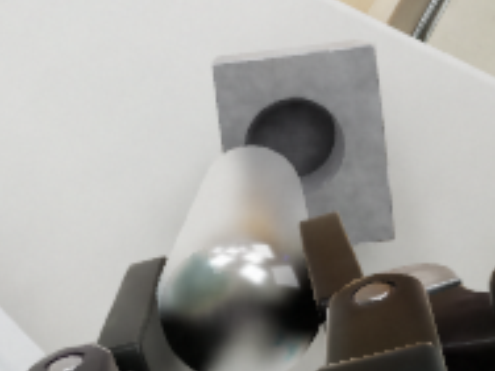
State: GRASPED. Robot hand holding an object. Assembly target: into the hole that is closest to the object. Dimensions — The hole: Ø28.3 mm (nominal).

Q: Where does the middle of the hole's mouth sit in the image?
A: [294, 147]
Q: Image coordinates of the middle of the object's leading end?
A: [252, 193]
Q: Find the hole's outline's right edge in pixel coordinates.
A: [345, 146]
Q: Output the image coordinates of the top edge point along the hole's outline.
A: [294, 97]
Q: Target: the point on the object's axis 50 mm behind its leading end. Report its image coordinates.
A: [246, 245]
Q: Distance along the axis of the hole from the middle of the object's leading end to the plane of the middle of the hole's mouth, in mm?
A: Can't tell exactly from nearly end-on: roughly 0 to 21 mm. A side view would help.
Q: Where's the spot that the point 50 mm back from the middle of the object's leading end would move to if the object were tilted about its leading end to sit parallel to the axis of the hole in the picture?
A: [253, 250]
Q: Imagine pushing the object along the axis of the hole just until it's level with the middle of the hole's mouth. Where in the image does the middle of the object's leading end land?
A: [251, 180]
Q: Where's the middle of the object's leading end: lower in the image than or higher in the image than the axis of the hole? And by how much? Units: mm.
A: Lower, 9 mm
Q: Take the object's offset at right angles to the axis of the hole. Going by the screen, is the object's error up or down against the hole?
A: The error is down on the screen.
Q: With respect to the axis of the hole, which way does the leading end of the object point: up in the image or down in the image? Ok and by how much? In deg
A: Down, 1°
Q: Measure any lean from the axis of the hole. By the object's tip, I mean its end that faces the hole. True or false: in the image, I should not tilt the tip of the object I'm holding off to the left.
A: False
